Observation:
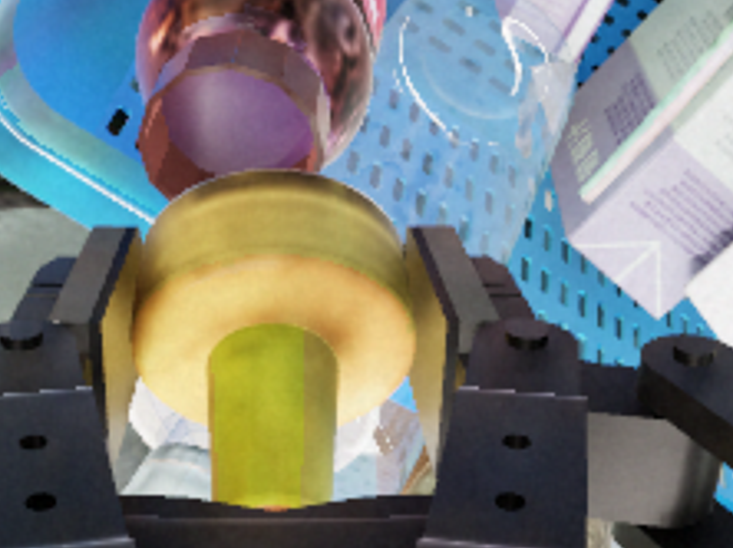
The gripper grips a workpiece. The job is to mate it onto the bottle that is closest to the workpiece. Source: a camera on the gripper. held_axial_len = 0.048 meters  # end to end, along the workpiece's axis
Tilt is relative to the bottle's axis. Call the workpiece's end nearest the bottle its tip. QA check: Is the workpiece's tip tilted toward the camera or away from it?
The tip is tilted 8° toward the camera.
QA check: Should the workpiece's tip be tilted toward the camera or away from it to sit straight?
The tip should be tilted 8° away from the camera.
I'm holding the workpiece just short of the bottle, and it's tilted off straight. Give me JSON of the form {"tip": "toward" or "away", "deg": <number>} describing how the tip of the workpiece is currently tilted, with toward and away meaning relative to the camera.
{"tip": "toward", "deg": 8}
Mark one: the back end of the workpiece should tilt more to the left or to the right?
left
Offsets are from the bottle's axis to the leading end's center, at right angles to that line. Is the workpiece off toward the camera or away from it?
toward
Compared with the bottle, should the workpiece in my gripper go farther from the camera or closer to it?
It should go farther from the camera.
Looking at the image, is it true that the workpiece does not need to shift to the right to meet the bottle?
Yes
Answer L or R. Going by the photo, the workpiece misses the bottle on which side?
R
